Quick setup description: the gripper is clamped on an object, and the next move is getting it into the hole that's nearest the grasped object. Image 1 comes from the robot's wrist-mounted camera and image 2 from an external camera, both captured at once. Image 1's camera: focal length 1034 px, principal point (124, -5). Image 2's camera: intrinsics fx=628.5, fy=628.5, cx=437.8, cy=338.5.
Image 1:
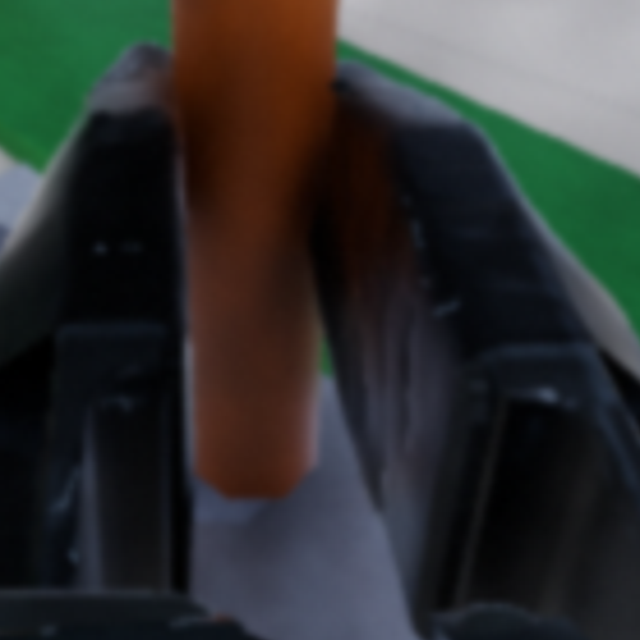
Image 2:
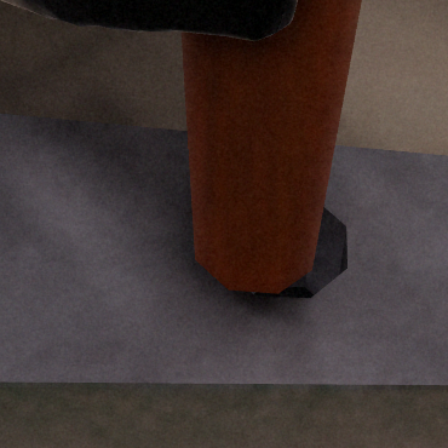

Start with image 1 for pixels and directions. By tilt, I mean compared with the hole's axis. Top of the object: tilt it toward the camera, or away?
Away

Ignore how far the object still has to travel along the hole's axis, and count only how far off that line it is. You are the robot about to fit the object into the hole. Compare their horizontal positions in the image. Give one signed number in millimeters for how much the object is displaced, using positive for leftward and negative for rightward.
-4.8 mm

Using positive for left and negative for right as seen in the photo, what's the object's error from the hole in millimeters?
-4.8 mm

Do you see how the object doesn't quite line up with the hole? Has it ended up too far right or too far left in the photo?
It's ended up too far right.

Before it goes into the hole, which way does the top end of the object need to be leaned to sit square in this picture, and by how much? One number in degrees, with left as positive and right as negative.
-6°

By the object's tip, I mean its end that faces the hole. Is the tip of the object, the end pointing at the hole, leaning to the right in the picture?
Yes

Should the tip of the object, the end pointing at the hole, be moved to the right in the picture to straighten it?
No
